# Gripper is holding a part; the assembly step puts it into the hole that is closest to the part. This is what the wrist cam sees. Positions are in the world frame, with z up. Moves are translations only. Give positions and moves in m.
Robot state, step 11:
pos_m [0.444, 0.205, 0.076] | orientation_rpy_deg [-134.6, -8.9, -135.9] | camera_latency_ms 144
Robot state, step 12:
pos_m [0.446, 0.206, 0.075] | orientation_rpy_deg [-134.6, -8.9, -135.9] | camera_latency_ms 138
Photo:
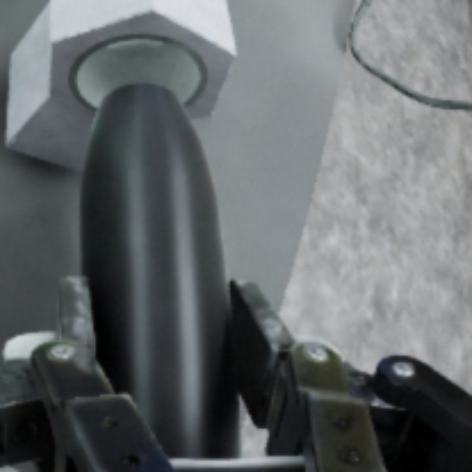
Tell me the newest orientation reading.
[-134.6, -8.9, -135.9]
